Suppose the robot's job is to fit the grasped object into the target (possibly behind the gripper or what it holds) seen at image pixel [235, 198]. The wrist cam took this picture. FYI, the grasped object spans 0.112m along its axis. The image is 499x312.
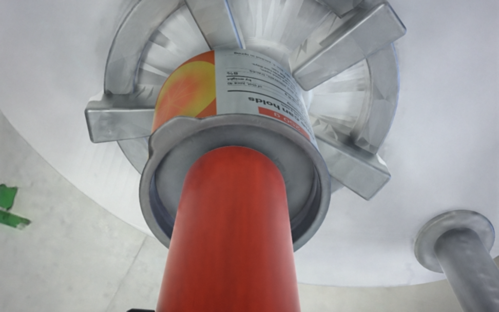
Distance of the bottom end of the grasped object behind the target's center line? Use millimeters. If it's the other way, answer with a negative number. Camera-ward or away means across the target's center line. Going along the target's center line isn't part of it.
-5.4
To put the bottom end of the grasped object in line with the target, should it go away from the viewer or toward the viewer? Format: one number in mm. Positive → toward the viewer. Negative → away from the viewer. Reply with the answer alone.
-5.4
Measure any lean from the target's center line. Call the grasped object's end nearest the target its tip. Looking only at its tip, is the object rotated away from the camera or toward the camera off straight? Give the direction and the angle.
Away from the camera, 7°
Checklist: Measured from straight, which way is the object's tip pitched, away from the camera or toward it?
The tip is pitched 7° away from the camera.
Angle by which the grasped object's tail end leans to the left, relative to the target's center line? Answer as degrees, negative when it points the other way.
2
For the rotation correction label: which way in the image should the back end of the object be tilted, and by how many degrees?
Right, 2°
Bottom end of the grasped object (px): (234, 190)
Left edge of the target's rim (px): (150, 201)
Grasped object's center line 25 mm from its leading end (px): (232, 231)
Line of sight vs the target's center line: 36 degrees
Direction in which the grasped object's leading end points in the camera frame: [0.00, -0.43, 0.90]
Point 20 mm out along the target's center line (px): (237, 235)
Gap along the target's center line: 3.0 mm
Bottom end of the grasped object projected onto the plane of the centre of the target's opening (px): (234, 185)
